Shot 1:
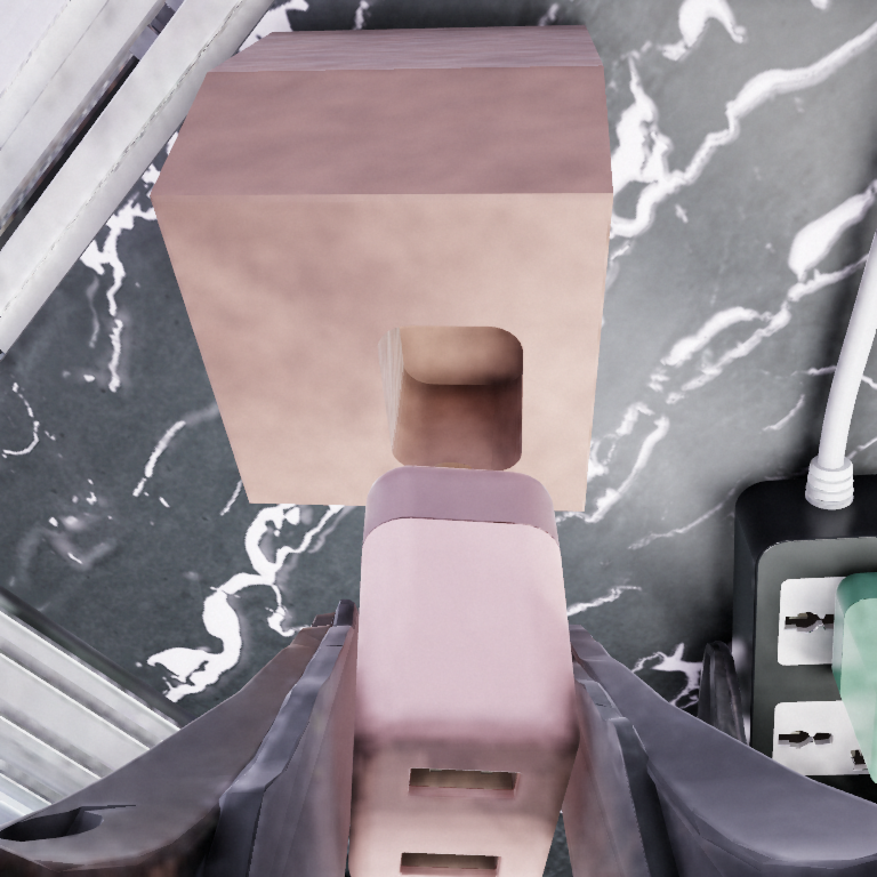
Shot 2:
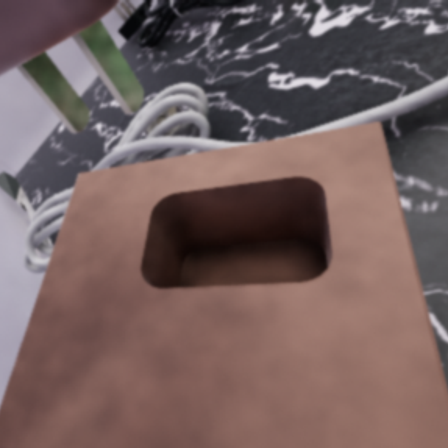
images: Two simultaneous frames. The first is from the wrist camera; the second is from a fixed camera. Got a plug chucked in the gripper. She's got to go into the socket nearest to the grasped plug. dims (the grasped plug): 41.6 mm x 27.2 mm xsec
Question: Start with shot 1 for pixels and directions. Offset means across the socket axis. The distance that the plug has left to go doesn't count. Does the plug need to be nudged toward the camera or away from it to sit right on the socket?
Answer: Away from it

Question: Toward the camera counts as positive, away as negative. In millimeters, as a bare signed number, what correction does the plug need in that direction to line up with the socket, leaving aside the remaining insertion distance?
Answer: -14.3

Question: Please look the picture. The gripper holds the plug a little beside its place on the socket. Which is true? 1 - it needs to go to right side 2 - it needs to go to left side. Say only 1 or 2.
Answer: 2

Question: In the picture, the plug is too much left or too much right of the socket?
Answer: Too much right

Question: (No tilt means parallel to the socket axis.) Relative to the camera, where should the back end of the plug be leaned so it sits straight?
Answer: Away from the camera

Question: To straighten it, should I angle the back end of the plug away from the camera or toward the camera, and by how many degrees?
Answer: Away from the camera, 11.0 degrees

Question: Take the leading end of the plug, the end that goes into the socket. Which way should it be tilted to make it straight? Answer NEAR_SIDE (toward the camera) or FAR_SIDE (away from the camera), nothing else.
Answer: NEAR_SIDE

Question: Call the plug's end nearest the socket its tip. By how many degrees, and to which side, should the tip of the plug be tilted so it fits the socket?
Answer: 3.9° to the right

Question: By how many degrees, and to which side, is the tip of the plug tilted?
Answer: 3.9° to the left

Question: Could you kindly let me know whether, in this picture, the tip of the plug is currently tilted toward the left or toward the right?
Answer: The tip is tilted toward the left.

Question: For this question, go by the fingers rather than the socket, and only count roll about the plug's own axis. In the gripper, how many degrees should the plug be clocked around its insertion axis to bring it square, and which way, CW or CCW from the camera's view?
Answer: 7.5° CCW

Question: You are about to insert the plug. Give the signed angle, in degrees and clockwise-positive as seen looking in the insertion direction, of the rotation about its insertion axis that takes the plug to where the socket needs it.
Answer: -7.4°

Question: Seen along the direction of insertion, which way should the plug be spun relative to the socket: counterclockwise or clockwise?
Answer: It should be spun counterclockwise.

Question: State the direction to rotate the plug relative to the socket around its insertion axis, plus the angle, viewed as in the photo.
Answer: counterclockwise, 7.4°
